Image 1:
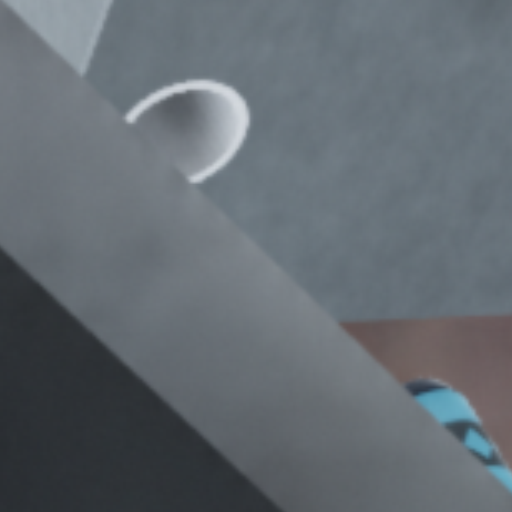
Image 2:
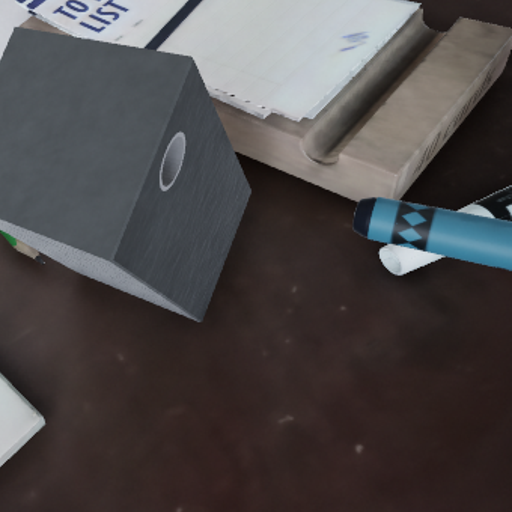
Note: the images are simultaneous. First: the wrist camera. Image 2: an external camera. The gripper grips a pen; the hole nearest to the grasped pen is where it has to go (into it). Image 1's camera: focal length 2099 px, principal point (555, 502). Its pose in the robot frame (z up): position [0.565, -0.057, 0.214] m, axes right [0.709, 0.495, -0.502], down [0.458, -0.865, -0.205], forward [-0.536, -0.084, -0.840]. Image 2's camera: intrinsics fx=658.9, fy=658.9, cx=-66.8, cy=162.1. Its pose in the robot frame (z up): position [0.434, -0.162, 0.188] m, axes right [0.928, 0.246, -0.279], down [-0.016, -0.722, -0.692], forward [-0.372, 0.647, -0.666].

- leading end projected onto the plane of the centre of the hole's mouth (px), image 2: (181, 167)
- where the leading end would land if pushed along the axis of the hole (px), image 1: (250, 129)
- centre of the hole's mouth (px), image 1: (180, 137)
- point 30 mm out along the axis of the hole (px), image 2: (335, 205)
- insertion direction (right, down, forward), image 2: [-0.76, -0.26, 0.59]
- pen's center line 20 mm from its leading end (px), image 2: (492, 242)
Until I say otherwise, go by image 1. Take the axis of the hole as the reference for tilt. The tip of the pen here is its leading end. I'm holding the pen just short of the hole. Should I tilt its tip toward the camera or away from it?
Toward the camera.
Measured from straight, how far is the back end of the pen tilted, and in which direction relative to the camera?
5°, toward the camera
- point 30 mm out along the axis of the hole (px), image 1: (322, 389)
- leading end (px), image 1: (408, 399)
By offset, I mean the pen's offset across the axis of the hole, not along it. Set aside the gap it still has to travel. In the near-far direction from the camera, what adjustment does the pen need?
Move it nearer the camera.
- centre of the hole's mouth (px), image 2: (172, 161)
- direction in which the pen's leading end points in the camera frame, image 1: [-0.46, -0.71, 0.53]
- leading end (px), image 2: (354, 214)
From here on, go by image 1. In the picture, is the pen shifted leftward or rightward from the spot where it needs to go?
It's shifted rightward.
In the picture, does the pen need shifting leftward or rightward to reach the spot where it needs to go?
It needs shifting leftward.
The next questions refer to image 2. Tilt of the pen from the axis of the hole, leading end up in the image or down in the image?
down
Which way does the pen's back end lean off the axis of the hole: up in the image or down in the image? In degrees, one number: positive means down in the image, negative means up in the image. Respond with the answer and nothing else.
-4
